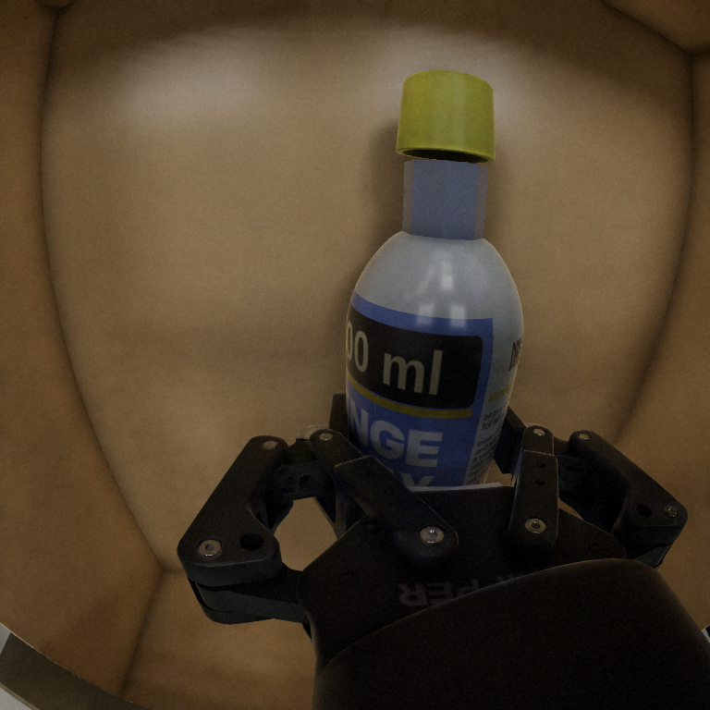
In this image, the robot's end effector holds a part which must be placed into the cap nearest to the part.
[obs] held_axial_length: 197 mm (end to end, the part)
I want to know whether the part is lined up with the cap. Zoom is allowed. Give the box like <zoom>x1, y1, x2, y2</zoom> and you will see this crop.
<zoom>270, 90, 570, 390</zoom>
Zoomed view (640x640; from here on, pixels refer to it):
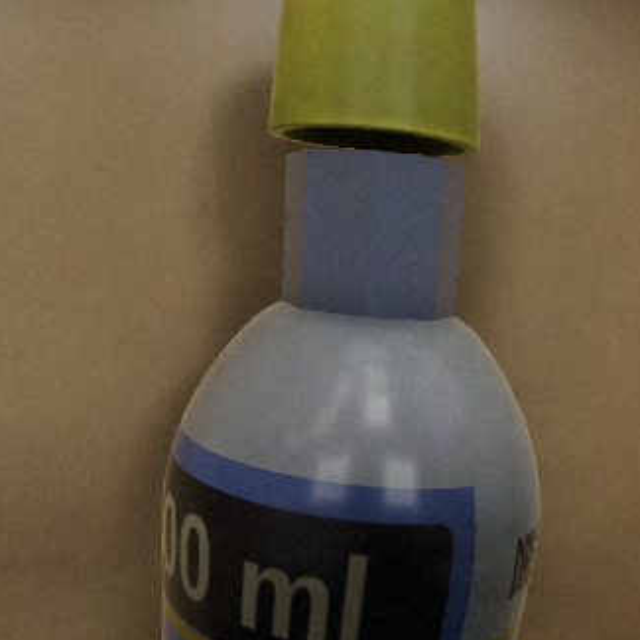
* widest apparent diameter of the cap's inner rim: 186 px
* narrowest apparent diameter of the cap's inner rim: 21 px
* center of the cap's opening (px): (373,141)

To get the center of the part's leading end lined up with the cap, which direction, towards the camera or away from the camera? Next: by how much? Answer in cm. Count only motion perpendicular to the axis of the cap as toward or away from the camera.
Hard to tell from this view: somewhere between 0.60 cm towards and 0.70 cm away. I'd look again from closer, or from another side.
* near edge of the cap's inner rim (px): (373,129)
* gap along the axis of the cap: 0.31 cm
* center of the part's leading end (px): (375,159)
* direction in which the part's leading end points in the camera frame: [0.01, -0.90, -0.43]

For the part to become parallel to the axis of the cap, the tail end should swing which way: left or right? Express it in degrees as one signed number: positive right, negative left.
-1
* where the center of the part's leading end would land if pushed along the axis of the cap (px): (376,140)
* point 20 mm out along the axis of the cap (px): (365,261)
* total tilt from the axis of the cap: 1°
